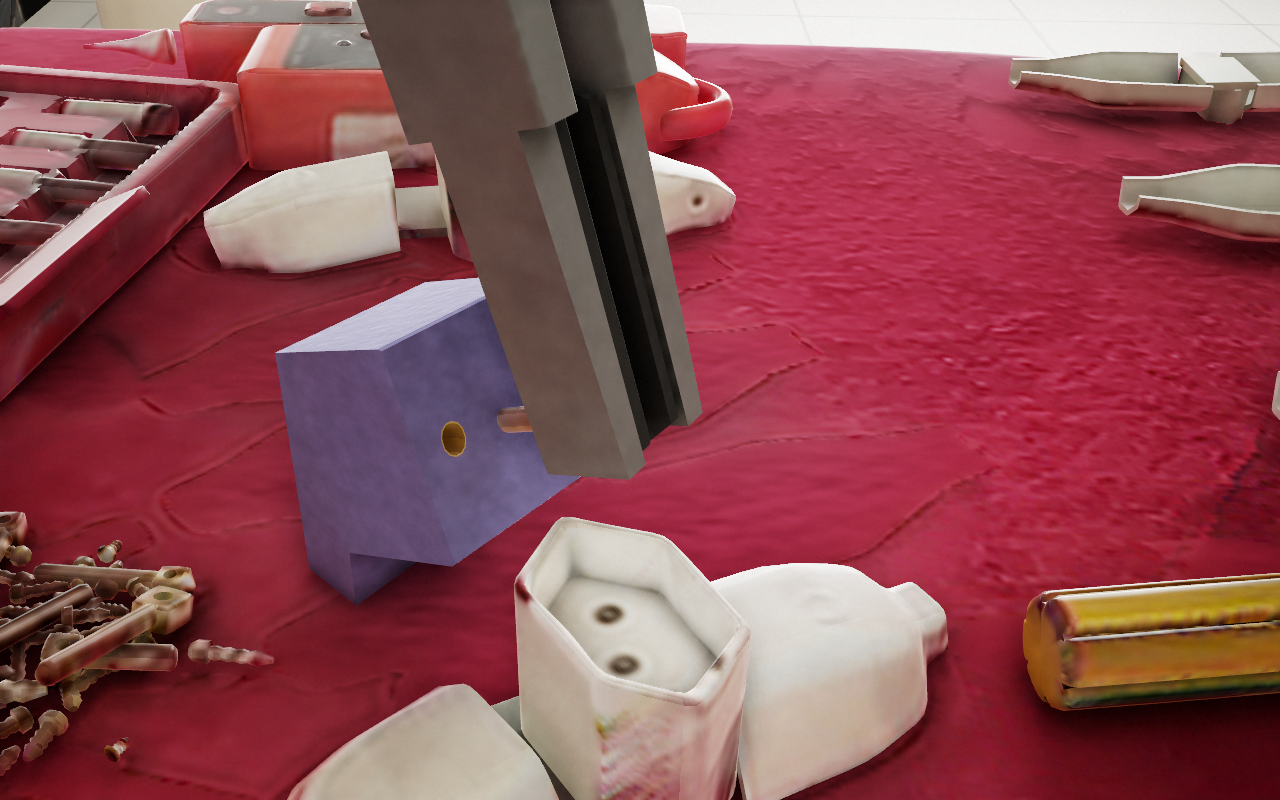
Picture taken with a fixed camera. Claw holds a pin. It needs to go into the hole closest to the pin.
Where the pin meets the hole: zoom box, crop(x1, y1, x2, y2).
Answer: crop(400, 350, 570, 520)
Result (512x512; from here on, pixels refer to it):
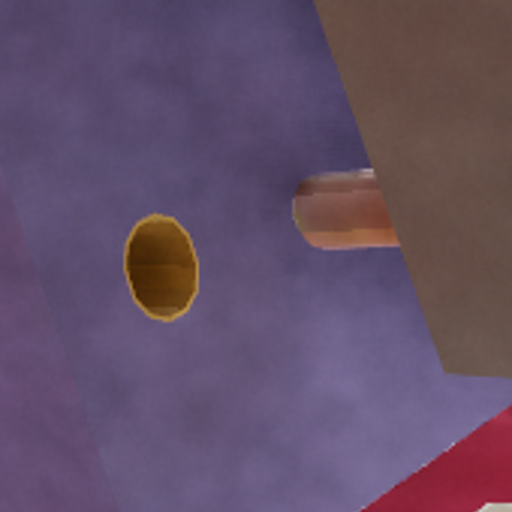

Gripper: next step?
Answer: Swing the pin's rear end 5 degrees down in the image and 3 degrees away from the camera, pivoting on its leading end. Move the pin 3 mm down in the image and 7 mm toward the camera. Then slide it straight in.

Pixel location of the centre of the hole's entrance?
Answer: (161, 267)

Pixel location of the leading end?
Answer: (310, 213)

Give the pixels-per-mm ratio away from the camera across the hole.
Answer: 16.2

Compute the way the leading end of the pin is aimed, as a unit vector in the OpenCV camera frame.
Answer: [-0.72, 0.08, 0.68]

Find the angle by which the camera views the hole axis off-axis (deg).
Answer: 41 degrees

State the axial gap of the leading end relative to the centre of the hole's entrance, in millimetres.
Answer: 2 mm

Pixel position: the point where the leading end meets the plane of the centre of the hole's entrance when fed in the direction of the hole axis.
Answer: (280, 212)
